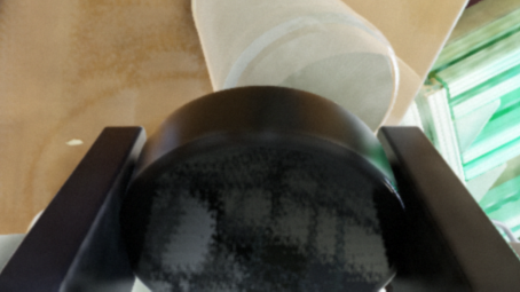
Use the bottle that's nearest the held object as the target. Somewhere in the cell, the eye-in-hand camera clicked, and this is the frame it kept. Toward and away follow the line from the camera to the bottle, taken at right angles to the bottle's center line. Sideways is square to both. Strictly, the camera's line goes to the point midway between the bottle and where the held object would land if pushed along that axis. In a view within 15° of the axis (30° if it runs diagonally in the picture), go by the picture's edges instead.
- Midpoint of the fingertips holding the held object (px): (260, 166)
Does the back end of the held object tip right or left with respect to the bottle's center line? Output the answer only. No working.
Left
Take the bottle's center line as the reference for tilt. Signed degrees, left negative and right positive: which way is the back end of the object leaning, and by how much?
-13°
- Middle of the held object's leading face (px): (261, 191)
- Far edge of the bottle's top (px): (338, 161)
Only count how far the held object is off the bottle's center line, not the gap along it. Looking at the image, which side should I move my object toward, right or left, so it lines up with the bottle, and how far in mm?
Right, 17 mm
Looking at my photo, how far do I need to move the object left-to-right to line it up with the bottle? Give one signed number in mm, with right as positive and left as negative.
+17 mm
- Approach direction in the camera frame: [-0.21, -0.50, 0.84]
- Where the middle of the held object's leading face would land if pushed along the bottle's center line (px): (239, 123)
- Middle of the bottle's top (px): (316, 107)
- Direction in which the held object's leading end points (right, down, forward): [0.03, -0.51, 0.86]
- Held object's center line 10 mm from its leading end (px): (261, 238)
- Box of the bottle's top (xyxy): [235, 31, 391, 170]
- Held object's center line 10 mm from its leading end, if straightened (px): (276, 236)
